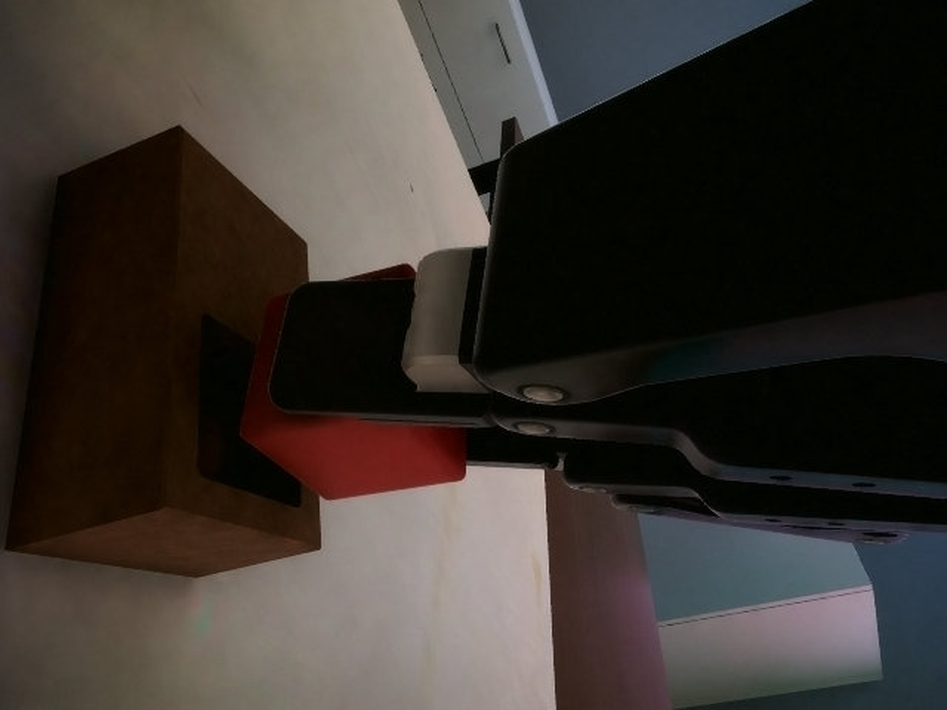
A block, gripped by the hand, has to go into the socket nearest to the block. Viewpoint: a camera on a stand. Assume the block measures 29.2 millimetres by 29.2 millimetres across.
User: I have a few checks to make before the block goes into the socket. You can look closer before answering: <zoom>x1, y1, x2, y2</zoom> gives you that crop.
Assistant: <zoom>150, 240, 470, 560</zoom>
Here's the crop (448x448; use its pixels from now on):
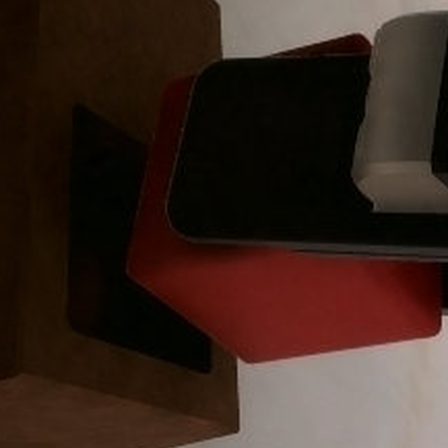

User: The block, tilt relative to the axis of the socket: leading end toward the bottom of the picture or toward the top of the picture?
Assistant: Up

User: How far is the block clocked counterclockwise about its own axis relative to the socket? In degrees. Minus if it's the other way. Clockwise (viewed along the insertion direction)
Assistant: -11

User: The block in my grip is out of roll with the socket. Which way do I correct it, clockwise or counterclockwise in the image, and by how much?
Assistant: Counterclockwise, by 11°.

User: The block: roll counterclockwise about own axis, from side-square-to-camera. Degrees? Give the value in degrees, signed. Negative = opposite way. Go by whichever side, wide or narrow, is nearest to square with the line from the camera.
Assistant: -35

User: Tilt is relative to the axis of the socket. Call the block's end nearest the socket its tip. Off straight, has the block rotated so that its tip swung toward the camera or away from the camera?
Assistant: Away from the camera

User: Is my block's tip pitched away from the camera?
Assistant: Yes.

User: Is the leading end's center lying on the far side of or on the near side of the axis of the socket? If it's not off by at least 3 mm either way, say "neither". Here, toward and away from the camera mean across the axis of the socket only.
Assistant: Far side
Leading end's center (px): x=204, y=226
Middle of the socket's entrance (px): x=146, y=244
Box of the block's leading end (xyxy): [117, 77, 268, 369]
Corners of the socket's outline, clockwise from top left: x=72, y=99, x=205, y=182, x=212, y=376, x=66, y=328
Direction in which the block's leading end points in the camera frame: [-0.94, 0.19, 0.28]
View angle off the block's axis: 59 deg
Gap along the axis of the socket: 6.9 mm
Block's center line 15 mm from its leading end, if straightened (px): x=303, y=197
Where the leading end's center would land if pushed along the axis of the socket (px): x=159, y=239
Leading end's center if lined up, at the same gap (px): x=191, y=231
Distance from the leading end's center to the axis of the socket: 3.6 mm
